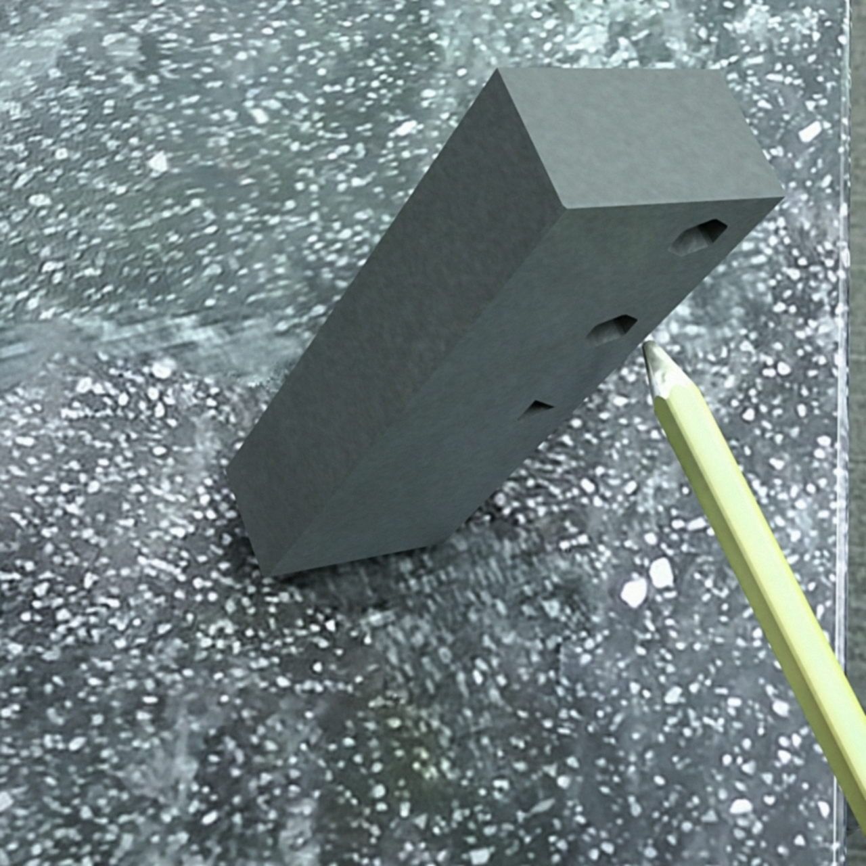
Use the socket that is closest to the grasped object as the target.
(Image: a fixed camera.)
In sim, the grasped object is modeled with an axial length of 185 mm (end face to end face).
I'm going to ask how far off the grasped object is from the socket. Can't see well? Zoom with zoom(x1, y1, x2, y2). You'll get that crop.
zoom(430, 190, 730, 490)
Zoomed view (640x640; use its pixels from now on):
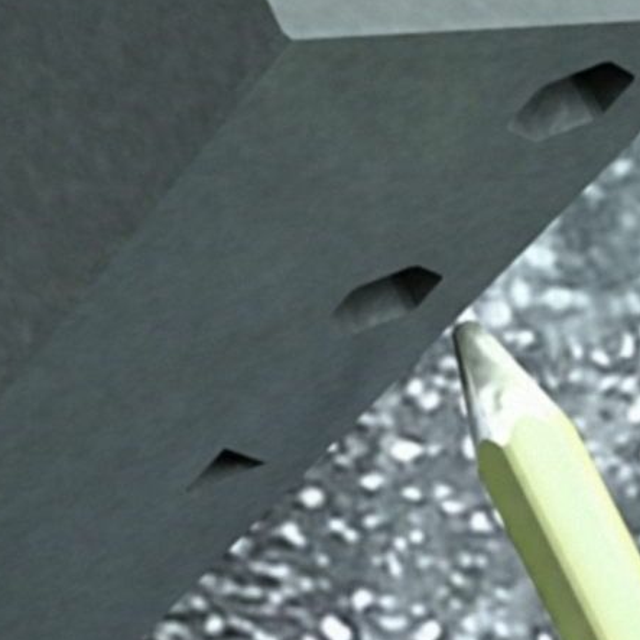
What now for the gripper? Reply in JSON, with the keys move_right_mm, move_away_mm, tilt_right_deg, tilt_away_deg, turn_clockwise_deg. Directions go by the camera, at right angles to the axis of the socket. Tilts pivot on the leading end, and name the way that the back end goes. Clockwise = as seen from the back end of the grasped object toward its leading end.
{"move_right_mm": -4.8, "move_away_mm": 4.7, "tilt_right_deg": -1, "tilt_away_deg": -1, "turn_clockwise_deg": 0}
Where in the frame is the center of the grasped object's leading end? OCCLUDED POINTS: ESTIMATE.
(463, 324)
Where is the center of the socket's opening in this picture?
(383, 300)
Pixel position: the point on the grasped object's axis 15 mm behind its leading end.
(545, 488)
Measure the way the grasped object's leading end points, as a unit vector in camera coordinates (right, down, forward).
[-0.37, -0.86, 0.35]
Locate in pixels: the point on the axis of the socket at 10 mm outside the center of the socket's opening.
(433, 405)
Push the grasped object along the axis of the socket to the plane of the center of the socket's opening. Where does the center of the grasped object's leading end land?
(429, 254)
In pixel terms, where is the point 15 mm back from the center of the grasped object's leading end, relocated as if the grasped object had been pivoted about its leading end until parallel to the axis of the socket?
(542, 489)
